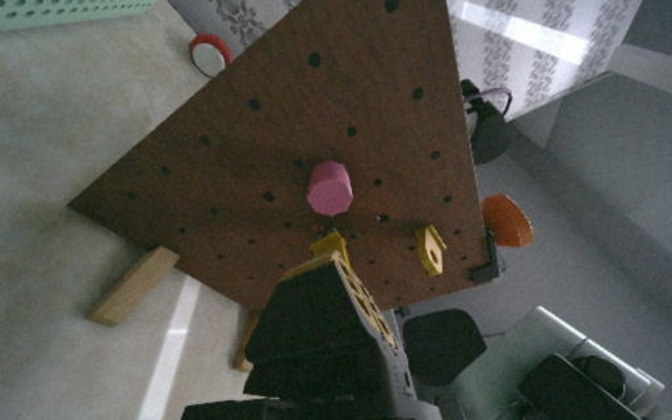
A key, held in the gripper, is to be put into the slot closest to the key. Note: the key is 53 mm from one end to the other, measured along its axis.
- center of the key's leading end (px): [326, 230]
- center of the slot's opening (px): [321, 231]
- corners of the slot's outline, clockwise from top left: [310, 226], [319, 222], [331, 235], [322, 239]
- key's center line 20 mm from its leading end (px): [328, 248]
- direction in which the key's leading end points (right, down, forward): [-0.14, -0.58, 0.80]
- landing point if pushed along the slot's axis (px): [326, 228]
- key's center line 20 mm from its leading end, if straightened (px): [325, 248]
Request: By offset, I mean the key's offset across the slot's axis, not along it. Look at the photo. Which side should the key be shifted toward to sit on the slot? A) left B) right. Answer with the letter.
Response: A
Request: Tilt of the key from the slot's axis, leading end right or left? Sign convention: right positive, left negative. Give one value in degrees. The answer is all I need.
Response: -7
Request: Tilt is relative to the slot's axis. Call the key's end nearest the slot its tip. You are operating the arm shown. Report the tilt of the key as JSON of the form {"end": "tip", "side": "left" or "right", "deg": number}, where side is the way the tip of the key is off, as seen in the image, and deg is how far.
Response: {"end": "tip", "side": "left", "deg": 7}
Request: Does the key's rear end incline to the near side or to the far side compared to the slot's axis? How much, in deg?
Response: near side, 3°
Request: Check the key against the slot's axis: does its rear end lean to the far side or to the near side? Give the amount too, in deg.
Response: near side, 3°
